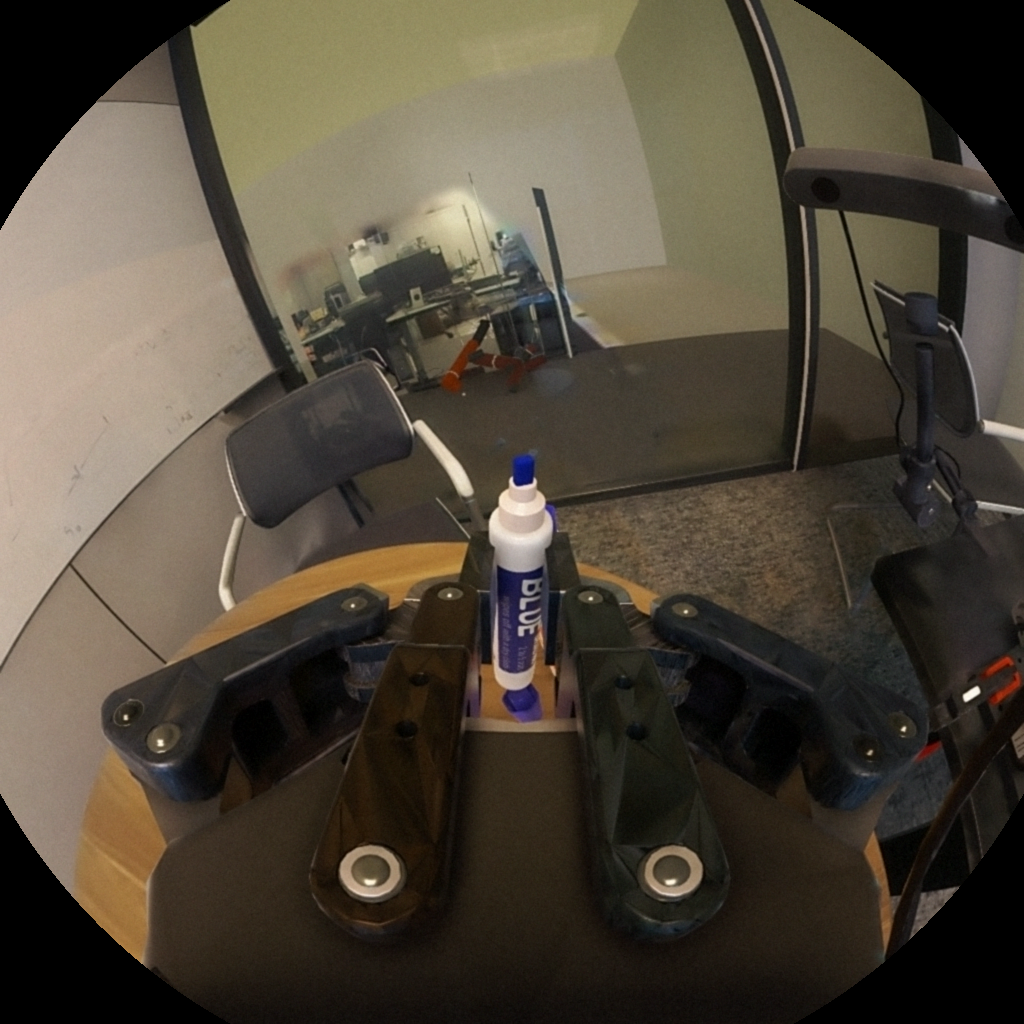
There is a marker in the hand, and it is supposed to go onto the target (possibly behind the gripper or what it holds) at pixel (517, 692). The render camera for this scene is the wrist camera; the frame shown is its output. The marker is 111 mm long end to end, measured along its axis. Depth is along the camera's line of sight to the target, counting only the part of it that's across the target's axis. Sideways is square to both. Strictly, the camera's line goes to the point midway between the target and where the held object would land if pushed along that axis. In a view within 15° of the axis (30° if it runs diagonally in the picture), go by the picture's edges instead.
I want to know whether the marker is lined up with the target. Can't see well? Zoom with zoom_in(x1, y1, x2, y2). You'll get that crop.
zoom_in(460, 630, 580, 750)
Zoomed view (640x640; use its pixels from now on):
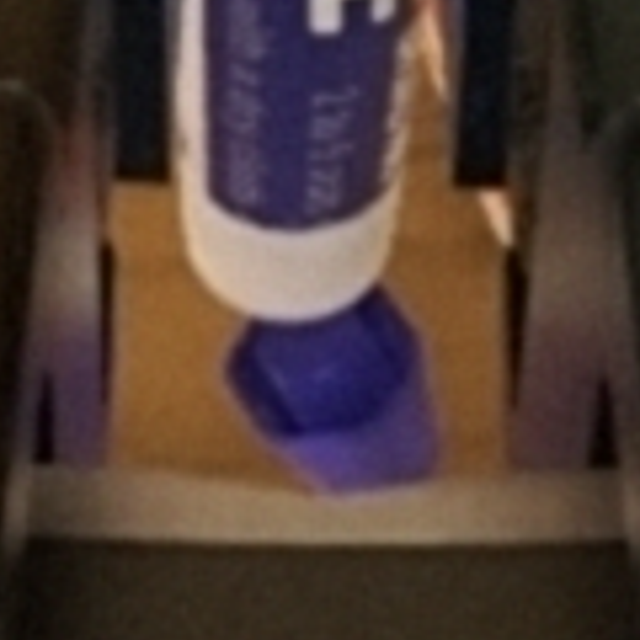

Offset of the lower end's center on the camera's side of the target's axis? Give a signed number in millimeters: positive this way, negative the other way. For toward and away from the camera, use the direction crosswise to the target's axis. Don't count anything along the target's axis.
+7

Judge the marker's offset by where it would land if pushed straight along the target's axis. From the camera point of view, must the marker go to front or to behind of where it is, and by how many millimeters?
To behind, 7 mm

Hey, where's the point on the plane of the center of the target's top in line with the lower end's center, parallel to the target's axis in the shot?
(367, 374)

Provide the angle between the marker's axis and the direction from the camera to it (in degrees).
26.1°

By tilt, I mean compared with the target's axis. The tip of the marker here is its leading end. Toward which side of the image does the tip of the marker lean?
Left

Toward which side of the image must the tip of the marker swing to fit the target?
Right

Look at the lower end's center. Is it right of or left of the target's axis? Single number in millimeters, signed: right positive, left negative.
+3

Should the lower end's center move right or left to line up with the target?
Left

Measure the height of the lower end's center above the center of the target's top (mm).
30 mm

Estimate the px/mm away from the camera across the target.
8.9

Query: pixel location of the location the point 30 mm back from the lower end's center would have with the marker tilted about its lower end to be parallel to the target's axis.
(184, 40)

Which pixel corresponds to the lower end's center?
(288, 231)

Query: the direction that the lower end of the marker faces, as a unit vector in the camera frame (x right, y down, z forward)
[-0.02, 0.75, 0.66]

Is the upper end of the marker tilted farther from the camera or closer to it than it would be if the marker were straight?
closer

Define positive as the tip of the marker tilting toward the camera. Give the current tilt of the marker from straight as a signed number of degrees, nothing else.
-9.4

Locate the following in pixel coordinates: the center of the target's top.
(306, 333)
